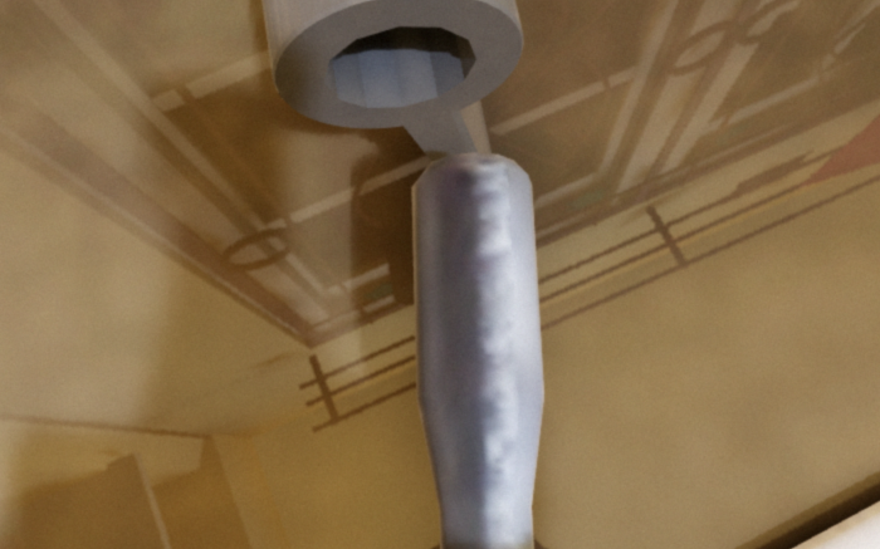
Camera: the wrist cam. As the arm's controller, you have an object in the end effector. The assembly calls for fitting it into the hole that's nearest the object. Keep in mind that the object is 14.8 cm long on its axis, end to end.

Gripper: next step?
Tilt the object's tail end 8° right, pivoting on its leading end. Move the object 7 mm left and 6 mm to the near side. Then push it straight in.

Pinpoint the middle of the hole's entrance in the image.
(400, 70)

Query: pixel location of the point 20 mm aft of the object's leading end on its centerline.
(477, 308)

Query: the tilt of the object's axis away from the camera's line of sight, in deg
70

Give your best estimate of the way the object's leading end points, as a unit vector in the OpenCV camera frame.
[-0.04, -0.98, 0.21]

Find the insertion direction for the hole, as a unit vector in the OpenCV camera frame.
[-0.18, -0.95, 0.25]

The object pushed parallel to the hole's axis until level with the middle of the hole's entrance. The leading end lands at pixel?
(453, 81)

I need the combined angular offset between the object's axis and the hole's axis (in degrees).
8
